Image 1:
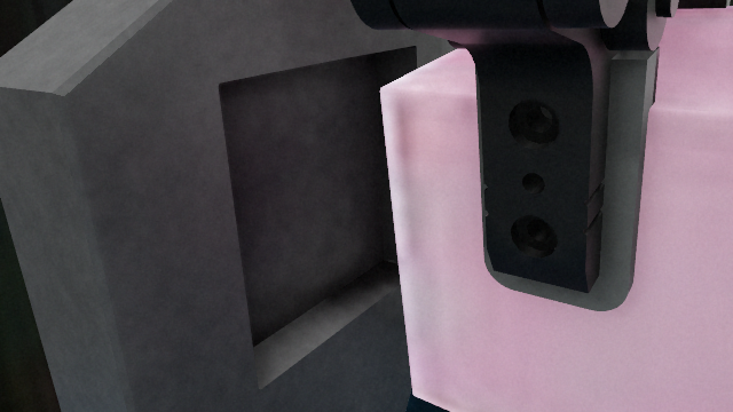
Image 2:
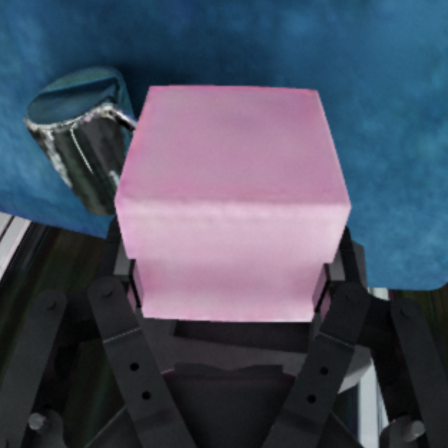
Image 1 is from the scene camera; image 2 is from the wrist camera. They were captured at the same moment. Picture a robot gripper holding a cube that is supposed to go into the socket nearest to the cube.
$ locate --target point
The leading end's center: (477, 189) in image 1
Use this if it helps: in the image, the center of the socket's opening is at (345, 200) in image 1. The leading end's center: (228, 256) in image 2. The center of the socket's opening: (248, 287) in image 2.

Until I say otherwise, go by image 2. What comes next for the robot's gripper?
Turn the cube 7° clockwise, as seen from its tail end. Shift the cube 11.0 mm right and 4.3 mm farther from the camera. Then push it straight in.
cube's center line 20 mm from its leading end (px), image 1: (562, 203)
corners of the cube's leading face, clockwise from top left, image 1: (376, 87), (535, 7), (532, 244), (410, 396)
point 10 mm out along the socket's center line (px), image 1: (378, 207)
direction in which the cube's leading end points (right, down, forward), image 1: [-0.81, -0.18, 0.56]
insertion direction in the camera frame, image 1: [-0.81, -0.17, 0.56]
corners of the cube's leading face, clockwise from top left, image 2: (161, 201), (296, 205), (311, 322), (143, 318)
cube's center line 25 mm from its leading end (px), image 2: (230, 219)
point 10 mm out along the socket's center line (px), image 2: (249, 276)
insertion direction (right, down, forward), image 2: [-0.03, 0.68, 0.73]
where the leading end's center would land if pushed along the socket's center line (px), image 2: (226, 292)
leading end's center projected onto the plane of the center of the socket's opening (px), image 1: (369, 171)
